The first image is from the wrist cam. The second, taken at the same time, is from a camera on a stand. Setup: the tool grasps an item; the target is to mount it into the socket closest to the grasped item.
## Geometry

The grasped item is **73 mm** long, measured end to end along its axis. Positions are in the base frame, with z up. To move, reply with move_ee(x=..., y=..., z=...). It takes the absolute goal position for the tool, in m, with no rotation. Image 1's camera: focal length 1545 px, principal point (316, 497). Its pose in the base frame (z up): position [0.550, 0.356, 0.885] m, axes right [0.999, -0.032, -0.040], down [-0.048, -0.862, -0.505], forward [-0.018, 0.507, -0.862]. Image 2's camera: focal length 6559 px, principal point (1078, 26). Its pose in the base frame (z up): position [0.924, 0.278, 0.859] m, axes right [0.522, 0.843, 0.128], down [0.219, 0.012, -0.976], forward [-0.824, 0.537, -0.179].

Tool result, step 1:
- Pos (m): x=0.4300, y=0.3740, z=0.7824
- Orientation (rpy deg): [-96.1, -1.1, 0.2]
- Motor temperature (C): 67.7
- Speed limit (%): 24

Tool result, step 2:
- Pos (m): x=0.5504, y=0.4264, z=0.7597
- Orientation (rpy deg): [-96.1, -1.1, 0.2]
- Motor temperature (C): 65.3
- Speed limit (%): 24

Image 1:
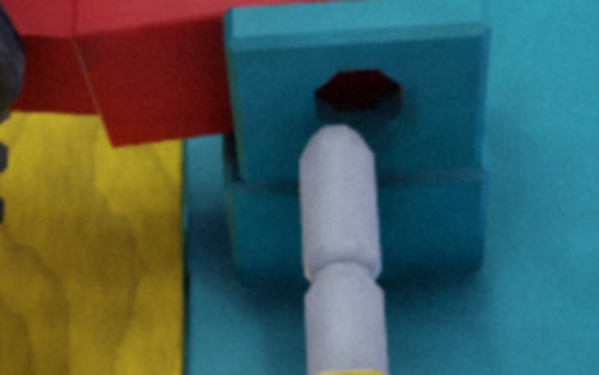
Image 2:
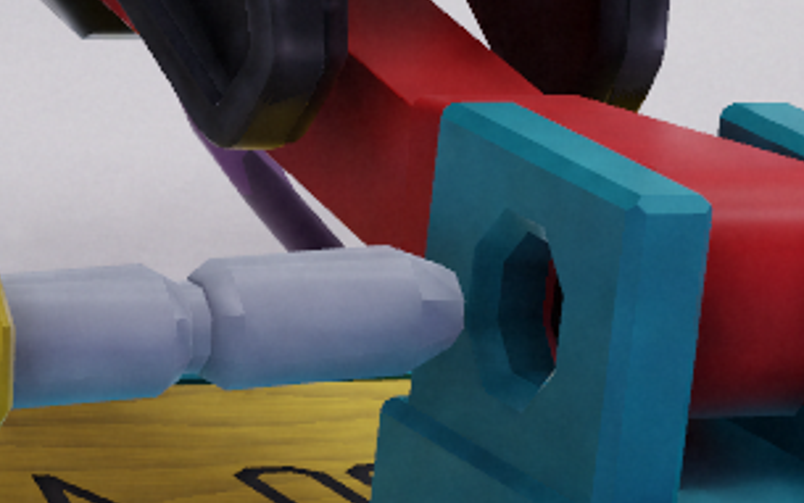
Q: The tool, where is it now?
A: x=0.5504, y=0.4264, z=0.7597

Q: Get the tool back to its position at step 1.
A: move_ee(x=0.4300, y=0.3740, z=0.7824)

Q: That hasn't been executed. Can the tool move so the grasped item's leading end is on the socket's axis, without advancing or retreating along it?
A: move_ee(x=0.5533, y=0.4264, z=0.7601)
